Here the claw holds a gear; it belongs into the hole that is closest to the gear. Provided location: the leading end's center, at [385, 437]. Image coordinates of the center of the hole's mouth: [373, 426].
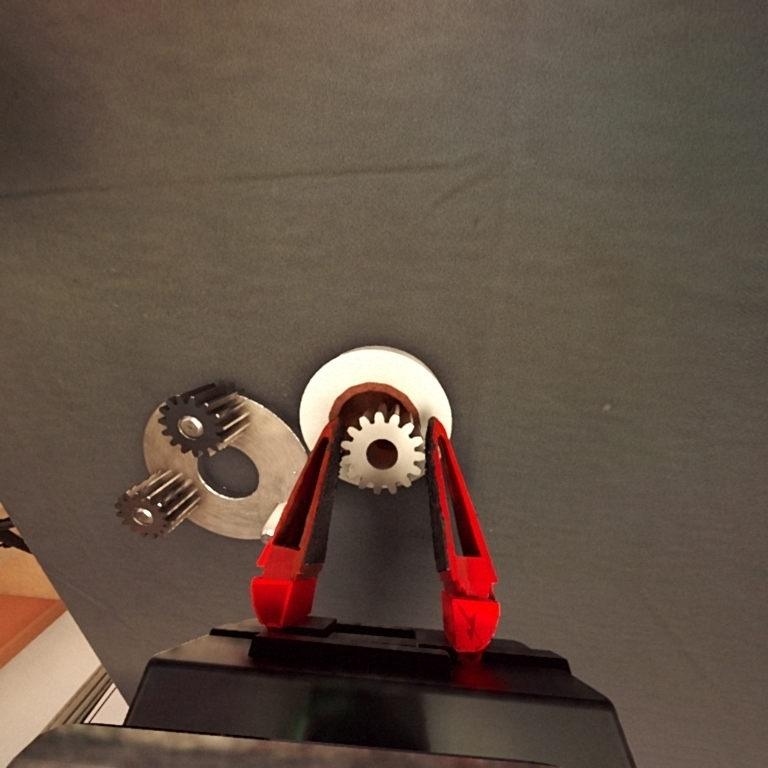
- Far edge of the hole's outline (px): [367, 458]
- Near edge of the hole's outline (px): [380, 391]
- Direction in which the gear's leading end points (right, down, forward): [0.07, -0.10, 0.99]
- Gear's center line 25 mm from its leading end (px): [382, 454]
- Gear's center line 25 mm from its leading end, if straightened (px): [381, 463]
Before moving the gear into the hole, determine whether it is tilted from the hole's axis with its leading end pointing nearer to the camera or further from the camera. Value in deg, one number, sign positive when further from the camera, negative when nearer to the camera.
11.3
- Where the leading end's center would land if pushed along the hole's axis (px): [386, 429]
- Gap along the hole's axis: 9.1 mm
